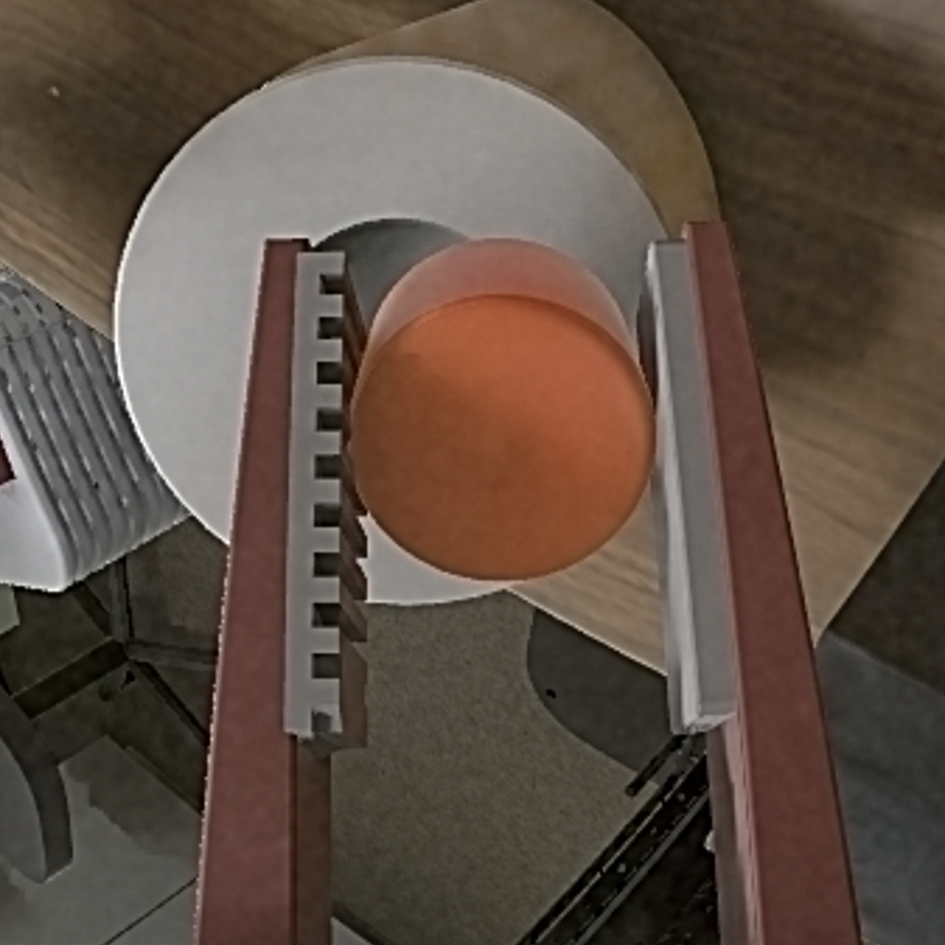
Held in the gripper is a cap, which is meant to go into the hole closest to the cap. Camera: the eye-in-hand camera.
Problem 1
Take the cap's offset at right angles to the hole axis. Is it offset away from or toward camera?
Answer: Toward
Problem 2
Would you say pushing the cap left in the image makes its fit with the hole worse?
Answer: No
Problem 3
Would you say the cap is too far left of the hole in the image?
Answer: No
